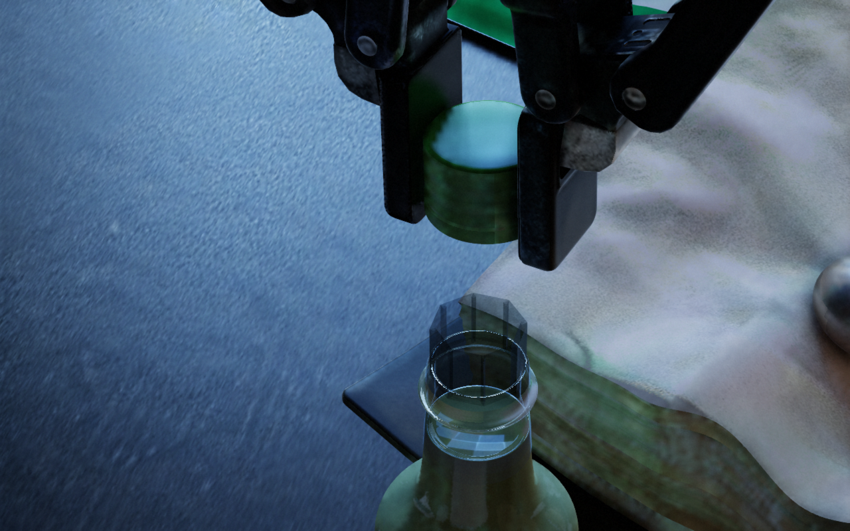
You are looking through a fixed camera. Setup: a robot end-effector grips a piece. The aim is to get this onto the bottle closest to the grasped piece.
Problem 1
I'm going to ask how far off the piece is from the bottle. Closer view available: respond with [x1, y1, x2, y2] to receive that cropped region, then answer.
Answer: [330, 50, 690, 410]
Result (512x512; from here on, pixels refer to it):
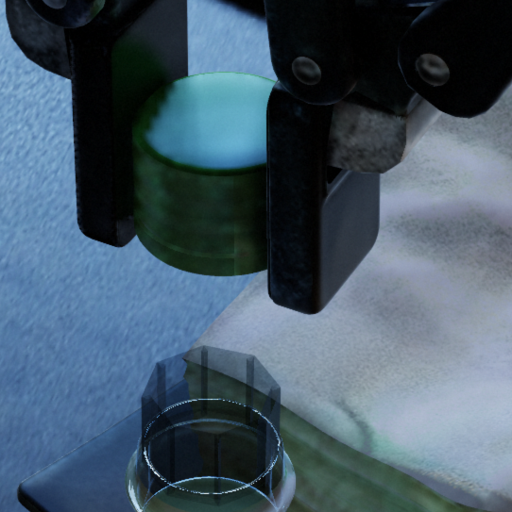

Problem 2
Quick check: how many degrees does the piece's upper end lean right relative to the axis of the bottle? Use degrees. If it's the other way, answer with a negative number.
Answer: -1

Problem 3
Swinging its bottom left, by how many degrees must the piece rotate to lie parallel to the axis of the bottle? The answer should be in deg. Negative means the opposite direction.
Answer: +1

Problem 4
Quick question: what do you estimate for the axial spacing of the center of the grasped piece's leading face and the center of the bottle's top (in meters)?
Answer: 0.030

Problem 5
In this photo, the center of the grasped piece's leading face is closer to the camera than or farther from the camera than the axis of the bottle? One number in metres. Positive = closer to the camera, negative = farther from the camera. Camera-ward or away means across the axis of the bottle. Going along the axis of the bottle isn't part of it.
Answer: -0.004

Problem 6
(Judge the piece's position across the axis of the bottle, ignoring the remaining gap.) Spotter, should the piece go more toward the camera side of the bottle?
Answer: Yes

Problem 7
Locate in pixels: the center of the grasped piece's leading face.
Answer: (224, 222)

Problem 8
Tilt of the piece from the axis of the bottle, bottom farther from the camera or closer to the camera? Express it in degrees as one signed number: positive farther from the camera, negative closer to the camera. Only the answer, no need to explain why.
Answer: -4

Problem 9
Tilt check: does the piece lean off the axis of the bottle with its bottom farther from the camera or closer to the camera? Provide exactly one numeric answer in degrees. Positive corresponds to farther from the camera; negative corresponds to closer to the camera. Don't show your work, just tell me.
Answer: -4

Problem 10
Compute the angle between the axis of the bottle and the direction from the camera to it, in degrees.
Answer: 46

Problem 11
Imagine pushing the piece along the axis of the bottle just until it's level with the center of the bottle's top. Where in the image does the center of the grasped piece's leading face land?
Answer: (222, 373)

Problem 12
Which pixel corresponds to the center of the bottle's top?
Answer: (211, 392)

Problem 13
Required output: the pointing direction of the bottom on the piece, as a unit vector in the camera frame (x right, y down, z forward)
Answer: [0.03, 0.78, 0.62]
